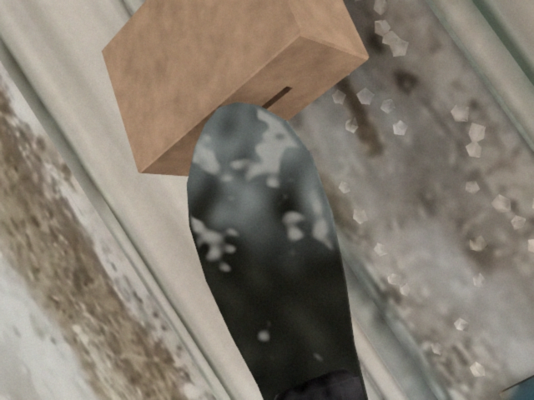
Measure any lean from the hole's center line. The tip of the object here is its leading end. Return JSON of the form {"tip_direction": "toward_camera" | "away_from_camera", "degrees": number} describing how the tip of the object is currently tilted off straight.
{"tip_direction": "away_from_camera", "degrees": 5}
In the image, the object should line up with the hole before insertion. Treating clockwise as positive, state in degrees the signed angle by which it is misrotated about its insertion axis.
+11°
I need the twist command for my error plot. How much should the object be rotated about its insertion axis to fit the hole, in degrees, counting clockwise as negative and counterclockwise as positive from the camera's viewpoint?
11°
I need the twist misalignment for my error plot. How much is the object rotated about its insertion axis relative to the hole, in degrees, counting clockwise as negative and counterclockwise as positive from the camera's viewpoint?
-11°
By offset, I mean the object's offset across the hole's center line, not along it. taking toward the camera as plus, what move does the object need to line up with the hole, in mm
-22.5 mm
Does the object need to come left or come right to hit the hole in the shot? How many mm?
Right, 4.5 mm
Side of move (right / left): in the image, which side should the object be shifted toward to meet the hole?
Right
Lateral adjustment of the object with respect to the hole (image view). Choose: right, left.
Right
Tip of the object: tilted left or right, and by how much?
Right by 2°
